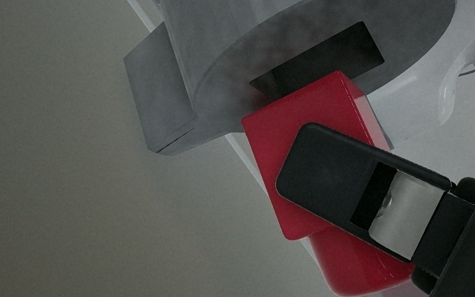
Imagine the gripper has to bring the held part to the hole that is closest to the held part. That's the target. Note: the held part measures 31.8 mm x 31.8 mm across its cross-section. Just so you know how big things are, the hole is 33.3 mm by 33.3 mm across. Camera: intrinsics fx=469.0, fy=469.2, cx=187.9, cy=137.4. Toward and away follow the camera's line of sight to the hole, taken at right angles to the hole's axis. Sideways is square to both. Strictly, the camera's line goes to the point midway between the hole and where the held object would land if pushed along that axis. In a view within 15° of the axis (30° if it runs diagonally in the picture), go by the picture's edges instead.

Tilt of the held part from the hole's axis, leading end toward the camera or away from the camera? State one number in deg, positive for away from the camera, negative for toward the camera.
-4
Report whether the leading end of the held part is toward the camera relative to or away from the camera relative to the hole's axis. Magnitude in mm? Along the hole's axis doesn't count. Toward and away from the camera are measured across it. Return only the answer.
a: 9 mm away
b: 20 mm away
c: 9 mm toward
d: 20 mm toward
a
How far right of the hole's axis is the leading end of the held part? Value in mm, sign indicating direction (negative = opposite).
-8
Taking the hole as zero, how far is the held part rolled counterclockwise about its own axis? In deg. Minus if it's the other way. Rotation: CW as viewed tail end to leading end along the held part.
+1
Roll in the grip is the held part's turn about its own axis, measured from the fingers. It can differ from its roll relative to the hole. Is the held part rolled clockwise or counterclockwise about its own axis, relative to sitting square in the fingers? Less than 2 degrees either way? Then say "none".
none
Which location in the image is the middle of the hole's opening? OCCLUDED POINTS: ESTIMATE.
(319, 72)
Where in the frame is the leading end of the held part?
(303, 105)
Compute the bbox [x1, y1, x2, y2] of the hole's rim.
[247, 19, 385, 110]
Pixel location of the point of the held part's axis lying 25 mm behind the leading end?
(335, 179)
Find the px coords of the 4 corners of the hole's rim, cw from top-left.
(247, 82), (362, 19), (385, 62), (288, 110)
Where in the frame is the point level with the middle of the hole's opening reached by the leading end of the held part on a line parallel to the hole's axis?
(299, 94)
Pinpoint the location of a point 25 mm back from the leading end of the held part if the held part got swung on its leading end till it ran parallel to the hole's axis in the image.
(335, 179)
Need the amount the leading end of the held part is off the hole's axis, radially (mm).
12 mm
